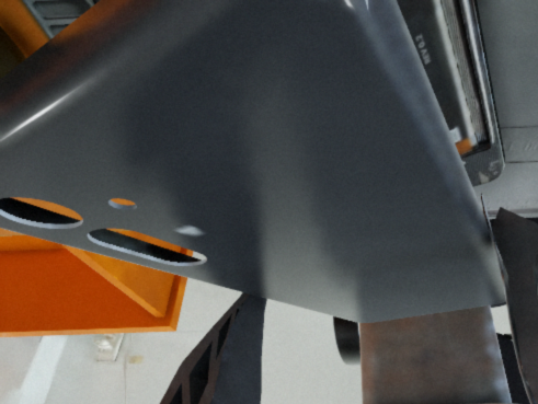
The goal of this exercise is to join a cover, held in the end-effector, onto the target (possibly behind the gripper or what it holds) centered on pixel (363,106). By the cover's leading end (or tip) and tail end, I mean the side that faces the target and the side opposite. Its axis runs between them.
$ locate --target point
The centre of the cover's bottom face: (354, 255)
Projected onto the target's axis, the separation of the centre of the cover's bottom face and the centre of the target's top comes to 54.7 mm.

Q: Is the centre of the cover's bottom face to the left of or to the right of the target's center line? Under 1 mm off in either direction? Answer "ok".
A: left
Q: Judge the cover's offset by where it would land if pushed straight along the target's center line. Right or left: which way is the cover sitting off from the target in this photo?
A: left
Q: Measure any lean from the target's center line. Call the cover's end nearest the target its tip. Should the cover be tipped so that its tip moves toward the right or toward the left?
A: Its tip should move toward the right.
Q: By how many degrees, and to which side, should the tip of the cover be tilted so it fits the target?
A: 2° to the right
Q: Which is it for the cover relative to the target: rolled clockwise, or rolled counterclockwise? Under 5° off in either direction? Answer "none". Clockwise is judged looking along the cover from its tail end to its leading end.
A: none
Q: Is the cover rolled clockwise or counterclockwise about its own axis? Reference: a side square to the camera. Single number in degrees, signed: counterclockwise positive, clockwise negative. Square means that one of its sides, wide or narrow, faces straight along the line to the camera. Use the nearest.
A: +25
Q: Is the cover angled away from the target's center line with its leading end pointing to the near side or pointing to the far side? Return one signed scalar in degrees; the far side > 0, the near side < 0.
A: -12
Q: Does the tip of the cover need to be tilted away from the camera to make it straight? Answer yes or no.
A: yes
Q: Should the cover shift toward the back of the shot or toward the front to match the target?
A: Toward the front
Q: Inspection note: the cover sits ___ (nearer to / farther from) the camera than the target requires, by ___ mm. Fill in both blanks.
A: Farther from, 9.6 mm
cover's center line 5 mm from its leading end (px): (355, 271)
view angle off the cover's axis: 71°
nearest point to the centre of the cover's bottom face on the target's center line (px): (371, 236)
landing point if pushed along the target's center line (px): (350, 129)
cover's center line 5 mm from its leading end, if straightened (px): (354, 269)
